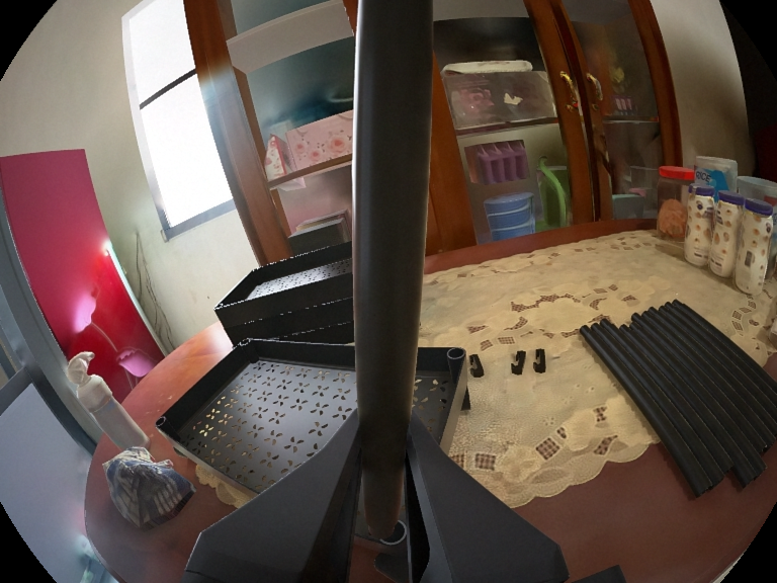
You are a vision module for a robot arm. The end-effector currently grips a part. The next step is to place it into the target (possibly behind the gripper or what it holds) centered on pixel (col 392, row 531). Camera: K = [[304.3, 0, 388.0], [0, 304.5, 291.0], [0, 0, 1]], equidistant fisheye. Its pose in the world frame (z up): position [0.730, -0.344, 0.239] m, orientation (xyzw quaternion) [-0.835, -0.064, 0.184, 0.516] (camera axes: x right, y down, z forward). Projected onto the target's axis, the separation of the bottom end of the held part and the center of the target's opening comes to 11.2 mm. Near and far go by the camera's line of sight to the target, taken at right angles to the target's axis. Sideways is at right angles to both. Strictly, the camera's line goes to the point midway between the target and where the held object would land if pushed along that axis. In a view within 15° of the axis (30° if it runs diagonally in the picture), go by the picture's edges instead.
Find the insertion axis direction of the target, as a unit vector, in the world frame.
[0.00, 0.00, -1.00]

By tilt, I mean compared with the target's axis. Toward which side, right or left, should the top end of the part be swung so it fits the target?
left

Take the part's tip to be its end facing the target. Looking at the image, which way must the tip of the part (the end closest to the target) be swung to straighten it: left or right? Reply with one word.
right

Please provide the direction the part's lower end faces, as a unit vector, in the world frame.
[-0.25, -0.10, -0.96]

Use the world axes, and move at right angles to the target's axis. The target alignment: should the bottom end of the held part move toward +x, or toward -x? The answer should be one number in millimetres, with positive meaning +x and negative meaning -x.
2.4
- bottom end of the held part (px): (381, 528)
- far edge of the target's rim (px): (385, 523)
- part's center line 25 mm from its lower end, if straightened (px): (367, 511)
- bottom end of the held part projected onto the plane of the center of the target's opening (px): (386, 534)
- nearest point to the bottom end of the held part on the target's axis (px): (387, 525)
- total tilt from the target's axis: 15 deg
